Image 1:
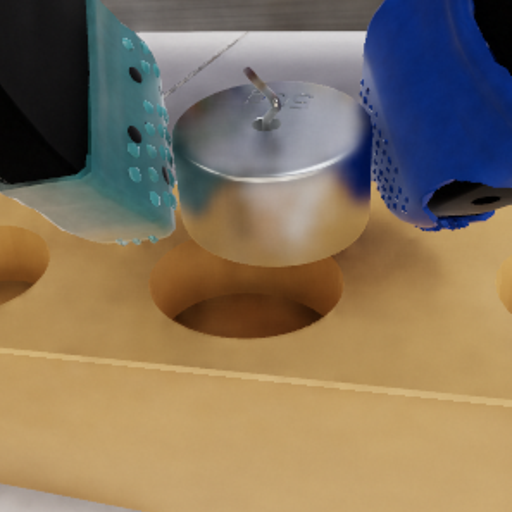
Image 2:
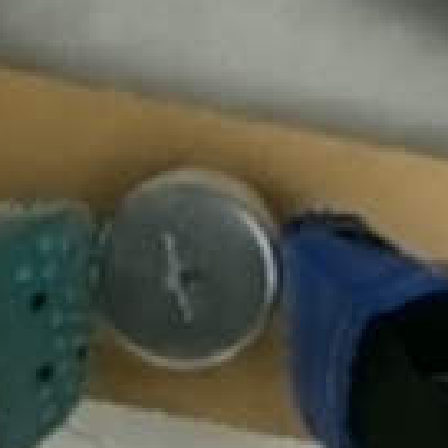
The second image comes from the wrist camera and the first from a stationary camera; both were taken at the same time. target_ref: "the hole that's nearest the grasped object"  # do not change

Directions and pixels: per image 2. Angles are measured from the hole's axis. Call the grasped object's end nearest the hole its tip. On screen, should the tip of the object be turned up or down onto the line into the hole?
down

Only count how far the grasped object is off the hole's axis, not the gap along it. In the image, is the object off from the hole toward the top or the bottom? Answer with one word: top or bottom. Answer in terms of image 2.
top

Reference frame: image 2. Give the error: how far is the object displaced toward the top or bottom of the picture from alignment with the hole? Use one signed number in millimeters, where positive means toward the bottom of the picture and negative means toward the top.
-6.2 mm

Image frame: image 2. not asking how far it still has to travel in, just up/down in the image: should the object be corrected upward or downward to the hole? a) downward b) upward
a

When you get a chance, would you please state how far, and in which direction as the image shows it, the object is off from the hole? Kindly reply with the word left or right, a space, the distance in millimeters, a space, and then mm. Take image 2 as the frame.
right 5.2 mm

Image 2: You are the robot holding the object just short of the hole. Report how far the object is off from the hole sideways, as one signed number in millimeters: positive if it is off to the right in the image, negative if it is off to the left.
+5.2 mm
